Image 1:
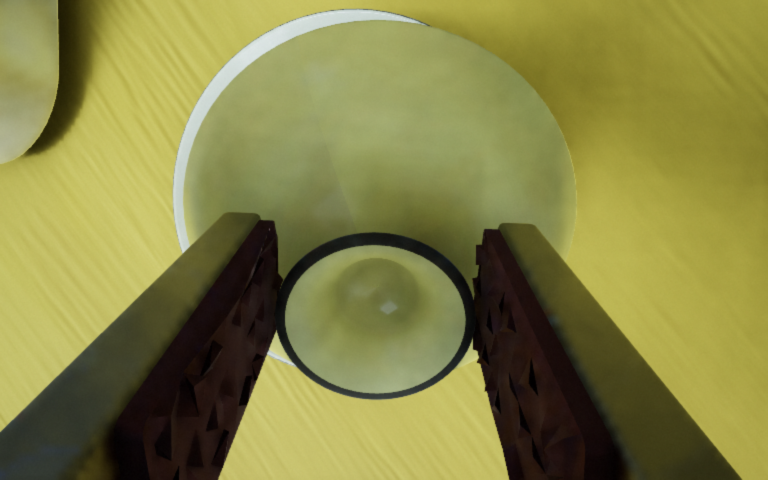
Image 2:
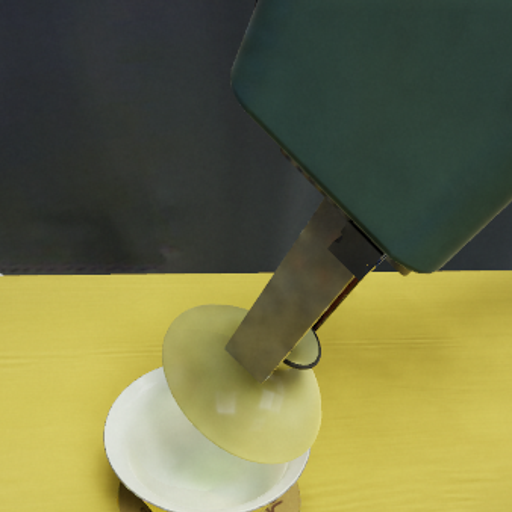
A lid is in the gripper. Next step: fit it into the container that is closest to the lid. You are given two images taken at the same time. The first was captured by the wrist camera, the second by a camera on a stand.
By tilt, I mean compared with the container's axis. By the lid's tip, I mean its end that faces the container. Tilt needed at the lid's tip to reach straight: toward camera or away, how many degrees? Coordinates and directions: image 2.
Toward, 6.9°
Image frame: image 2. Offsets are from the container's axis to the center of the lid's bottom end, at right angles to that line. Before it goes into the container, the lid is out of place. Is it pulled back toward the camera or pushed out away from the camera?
Pushed out
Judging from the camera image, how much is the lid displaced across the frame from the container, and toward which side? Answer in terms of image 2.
14.4 mm toward the right
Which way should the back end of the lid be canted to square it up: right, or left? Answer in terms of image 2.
It should be canted left.
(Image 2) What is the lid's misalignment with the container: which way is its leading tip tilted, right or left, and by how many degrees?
Left, 26.6 degrees
